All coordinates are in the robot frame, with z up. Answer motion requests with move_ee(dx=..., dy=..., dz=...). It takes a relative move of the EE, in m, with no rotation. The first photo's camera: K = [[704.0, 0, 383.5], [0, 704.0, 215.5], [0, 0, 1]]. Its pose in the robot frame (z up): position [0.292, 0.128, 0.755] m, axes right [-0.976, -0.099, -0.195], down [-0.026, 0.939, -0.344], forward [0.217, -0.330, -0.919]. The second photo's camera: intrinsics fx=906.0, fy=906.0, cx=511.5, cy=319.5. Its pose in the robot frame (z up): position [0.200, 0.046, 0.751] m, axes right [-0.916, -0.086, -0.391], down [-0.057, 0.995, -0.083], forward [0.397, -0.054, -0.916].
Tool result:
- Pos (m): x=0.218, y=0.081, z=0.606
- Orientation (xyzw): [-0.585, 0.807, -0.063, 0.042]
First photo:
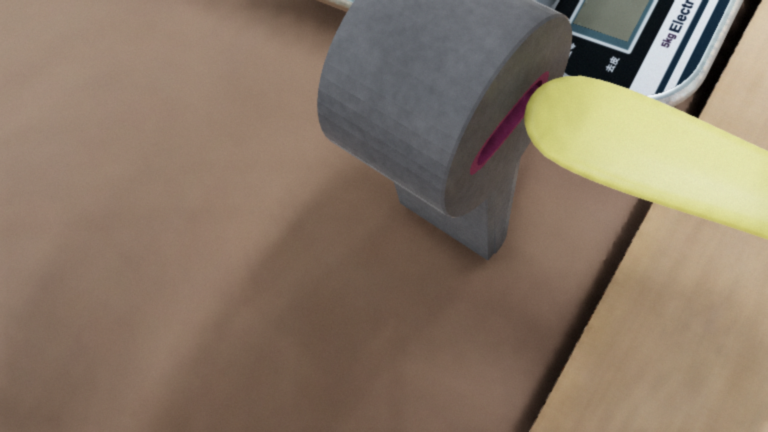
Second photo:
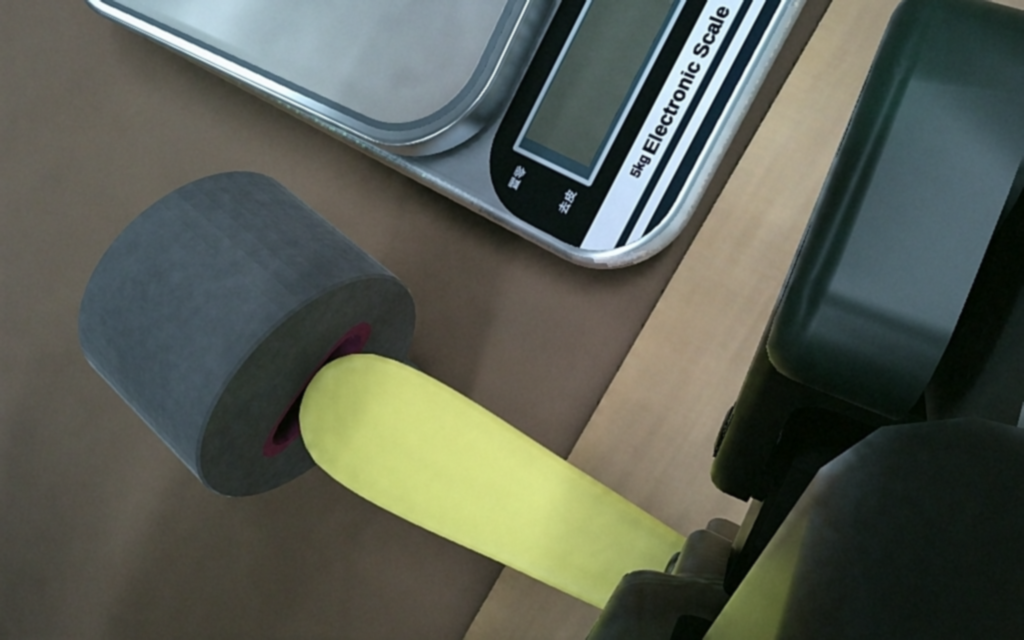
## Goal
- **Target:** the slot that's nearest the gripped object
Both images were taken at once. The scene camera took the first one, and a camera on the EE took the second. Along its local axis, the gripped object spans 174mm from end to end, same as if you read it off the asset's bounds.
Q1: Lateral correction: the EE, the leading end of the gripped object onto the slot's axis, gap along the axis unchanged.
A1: move_ee(dx=0.001, dy=0.002, dz=-0.008)
